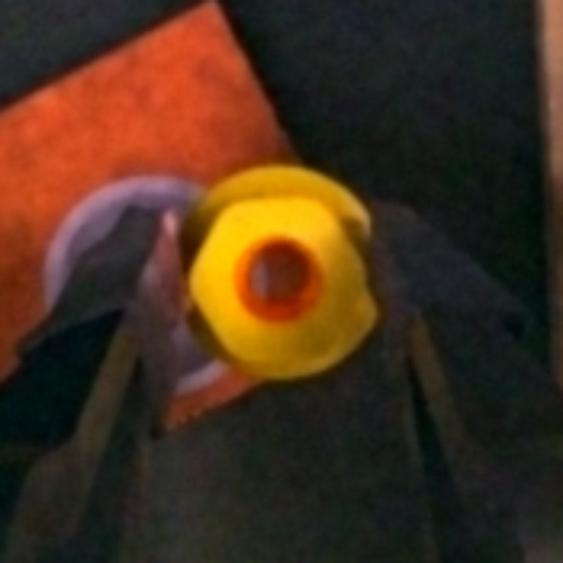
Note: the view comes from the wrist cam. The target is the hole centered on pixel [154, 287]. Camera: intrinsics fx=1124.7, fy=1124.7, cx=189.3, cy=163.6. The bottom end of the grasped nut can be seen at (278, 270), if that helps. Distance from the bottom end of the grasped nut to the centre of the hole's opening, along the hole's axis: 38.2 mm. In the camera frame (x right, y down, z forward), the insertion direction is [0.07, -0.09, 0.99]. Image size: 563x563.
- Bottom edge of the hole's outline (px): (154, 380)
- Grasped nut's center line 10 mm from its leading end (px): (277, 277)
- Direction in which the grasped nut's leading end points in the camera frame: [0.10, -0.01, 1.00]
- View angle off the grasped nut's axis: 6°
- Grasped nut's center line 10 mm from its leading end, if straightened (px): (278, 282)
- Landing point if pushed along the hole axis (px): (277, 235)
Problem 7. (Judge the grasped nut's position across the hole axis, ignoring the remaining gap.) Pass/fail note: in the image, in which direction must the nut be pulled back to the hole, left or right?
Left
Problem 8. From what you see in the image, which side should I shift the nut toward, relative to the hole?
The left
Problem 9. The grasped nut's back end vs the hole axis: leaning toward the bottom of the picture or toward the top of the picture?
Up
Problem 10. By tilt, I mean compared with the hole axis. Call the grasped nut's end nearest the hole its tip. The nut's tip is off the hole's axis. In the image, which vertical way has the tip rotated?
Down
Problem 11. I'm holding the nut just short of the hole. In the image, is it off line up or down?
up
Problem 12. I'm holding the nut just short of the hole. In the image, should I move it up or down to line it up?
down
